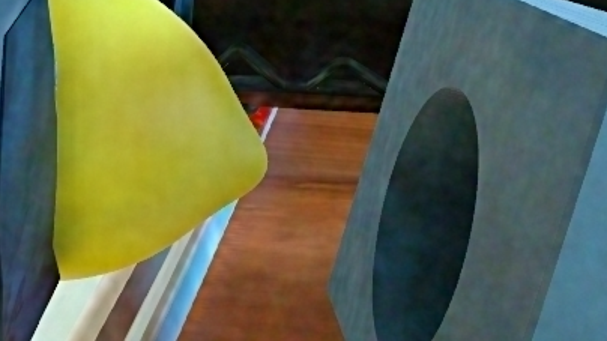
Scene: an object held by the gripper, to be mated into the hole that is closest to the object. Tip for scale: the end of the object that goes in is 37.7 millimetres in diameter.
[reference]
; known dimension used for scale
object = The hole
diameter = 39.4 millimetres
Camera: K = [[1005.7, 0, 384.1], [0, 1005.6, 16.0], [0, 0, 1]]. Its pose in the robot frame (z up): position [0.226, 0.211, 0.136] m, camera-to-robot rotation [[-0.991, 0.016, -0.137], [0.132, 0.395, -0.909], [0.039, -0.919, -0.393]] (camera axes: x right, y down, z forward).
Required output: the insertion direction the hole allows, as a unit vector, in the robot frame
[-0.96, 0.00, -0.29]
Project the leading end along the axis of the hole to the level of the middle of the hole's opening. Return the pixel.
[435, 206]
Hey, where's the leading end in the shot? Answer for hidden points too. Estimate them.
[266, 168]
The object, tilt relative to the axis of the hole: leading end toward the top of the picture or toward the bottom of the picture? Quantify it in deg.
Down, 0.7 deg
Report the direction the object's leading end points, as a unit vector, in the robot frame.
[-0.95, 0.01, -0.30]
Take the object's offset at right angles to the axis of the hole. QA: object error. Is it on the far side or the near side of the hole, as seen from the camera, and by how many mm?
Near side, 5 mm
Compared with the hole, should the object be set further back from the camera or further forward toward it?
Further back
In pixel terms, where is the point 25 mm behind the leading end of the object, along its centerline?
[74, 123]
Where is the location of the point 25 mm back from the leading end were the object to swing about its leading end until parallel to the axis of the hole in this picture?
[73, 125]
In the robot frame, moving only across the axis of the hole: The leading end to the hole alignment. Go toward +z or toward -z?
-z
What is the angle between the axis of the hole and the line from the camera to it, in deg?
71.1 deg
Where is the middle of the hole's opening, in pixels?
[420, 221]
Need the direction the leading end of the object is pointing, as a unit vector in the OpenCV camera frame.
[0.94, 0.26, 0.24]
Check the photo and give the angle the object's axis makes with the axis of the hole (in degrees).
0.8 deg
